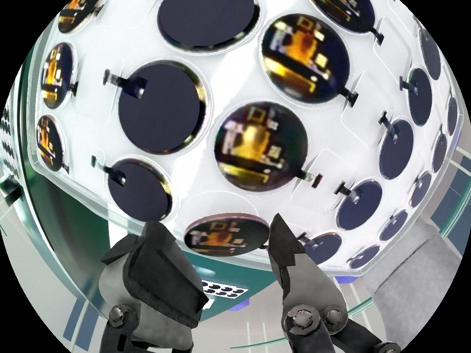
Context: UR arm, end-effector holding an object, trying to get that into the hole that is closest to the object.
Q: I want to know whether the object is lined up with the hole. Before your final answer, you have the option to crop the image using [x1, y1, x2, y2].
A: [150, 140, 340, 330]
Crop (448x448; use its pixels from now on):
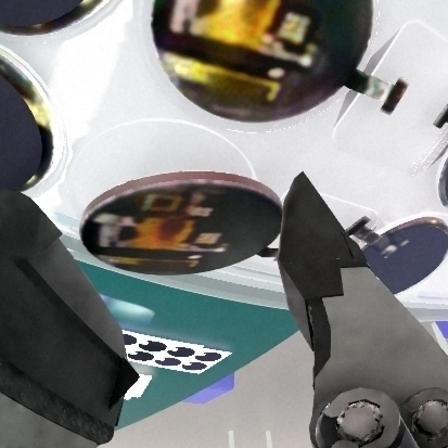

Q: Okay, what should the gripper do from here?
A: Swing the object's rear end 6° left and 14° towards the camera, pivoting on its leading end. Shift the object 5 mm left and 4 mm away from the camera. Then guide it straight in.

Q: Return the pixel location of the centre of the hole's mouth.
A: (162, 201)

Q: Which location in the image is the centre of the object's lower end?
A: (182, 227)

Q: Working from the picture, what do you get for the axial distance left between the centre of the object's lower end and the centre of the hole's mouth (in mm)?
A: 12 mm

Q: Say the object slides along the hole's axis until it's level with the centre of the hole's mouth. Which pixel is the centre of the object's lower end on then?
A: (182, 191)
